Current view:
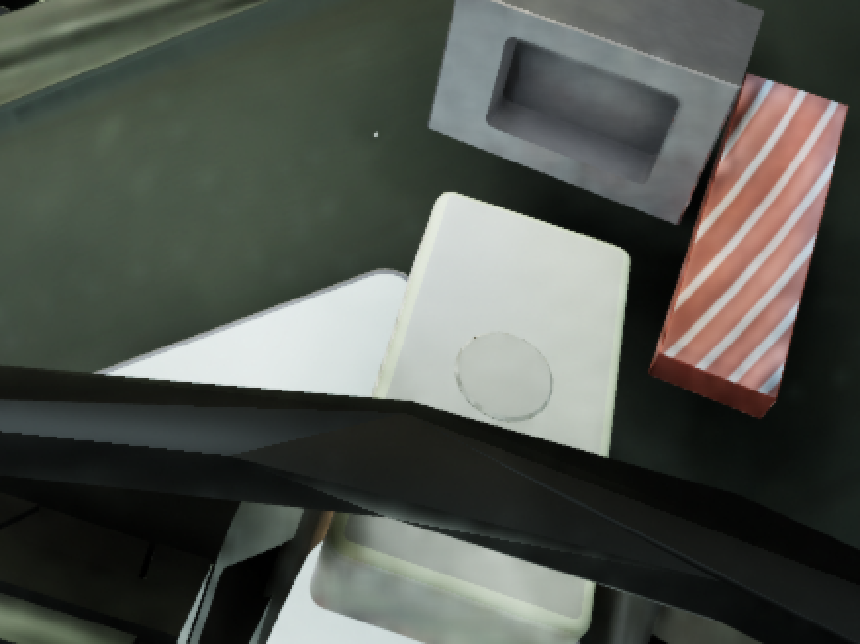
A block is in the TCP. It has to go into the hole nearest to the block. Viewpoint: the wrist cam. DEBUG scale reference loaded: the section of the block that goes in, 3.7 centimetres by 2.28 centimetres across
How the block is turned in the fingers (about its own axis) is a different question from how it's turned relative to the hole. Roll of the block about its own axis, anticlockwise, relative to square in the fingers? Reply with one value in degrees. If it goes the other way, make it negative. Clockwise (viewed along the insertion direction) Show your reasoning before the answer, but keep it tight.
Across its leading end, its midline runs from [432, 221] to [610, 282]
Square in the fingers, that would run from [432, 222] to [610, 282]
So it's rolled about 0°
Answer: 0
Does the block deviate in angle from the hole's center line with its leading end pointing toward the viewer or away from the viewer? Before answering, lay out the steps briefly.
If it were straight, the block would be seen about 42° from end-on
It's seen about 49° from end-on
Its back end leans 49 - 42 = 7° away from the viewer, so its leading end points toward the viewer
Answer: Toward
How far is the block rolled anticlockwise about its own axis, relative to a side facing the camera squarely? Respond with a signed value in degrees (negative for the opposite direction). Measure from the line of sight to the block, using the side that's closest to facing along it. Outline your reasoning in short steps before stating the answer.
Across its leading end, its midline runs from [432, 221] to [610, 282]
Square to the camera, that would run from [430, 230] to [614, 275]
So it's rolled about 8° clockwise
Answer: -8
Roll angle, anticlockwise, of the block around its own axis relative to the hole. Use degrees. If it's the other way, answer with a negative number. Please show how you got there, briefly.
Across its leading end, its midline runs from [432, 221] to [610, 282]
Matched to the hole, that would run from [431, 227] to [613, 277]
So it's rolled about 5° clockwise
Answer: -5
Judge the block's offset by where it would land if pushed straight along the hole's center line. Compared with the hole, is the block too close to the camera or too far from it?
Too far
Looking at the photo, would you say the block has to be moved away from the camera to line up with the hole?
No
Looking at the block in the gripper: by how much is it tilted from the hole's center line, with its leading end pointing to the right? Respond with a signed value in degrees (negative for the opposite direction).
-10
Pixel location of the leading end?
[521, 252]
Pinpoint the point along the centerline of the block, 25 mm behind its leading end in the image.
[495, 358]
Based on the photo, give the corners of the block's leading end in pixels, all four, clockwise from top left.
[446, 183], [632, 246], [590, 315], [420, 257]
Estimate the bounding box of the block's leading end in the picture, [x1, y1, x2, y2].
[420, 183, 632, 315]
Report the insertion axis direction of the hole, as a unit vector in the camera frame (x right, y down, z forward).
[0.38, -0.55, 0.75]
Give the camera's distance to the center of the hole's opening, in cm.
21.7 cm
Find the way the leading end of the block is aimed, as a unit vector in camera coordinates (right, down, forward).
[0.24, -0.69, 0.68]
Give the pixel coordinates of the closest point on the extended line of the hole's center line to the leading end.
[523, 211]
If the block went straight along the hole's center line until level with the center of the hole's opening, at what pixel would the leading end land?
[574, 150]
